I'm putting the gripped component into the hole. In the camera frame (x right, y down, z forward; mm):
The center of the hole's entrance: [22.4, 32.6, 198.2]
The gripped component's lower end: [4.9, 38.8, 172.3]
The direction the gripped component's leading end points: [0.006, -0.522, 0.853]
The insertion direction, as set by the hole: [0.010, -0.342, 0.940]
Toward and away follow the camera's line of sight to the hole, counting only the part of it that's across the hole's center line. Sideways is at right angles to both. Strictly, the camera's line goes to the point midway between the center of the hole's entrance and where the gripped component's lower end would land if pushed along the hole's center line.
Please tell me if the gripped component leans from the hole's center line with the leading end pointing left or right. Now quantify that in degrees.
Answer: Right, 1 degree
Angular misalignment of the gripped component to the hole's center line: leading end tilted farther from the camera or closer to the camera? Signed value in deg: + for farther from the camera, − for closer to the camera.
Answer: -11
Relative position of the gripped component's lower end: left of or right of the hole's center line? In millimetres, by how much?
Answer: Left, 16.7 mm
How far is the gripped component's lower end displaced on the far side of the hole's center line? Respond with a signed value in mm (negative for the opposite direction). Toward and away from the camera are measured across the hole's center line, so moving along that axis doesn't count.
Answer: -5.2
